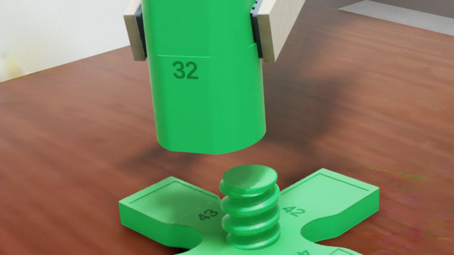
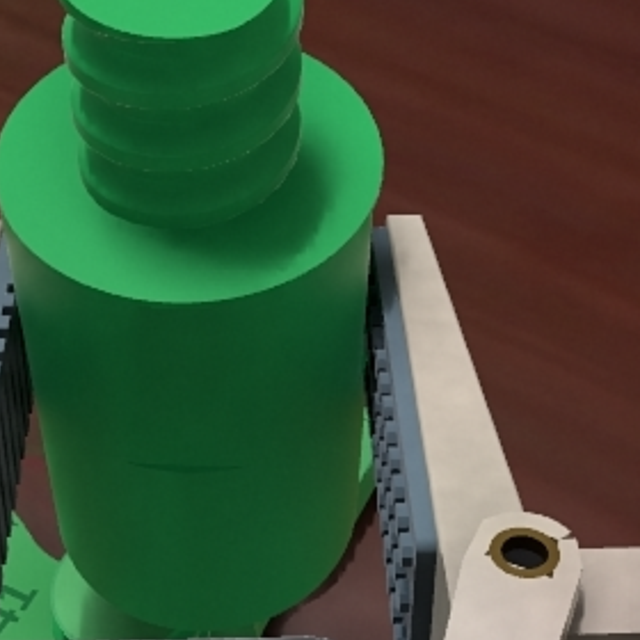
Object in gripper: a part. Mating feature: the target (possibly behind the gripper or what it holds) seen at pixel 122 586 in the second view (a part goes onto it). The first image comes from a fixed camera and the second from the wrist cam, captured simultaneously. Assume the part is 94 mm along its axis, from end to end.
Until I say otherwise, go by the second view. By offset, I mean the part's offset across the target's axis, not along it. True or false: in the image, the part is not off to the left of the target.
True
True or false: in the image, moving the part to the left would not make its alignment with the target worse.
True
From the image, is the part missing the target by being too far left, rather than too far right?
No
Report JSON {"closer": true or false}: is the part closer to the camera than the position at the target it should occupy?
{"closer": false}
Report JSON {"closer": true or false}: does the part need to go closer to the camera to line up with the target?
{"closer": true}
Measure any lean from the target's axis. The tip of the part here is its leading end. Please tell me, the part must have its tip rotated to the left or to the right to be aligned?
To the right.
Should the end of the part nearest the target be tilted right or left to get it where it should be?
right
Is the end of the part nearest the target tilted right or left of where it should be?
left
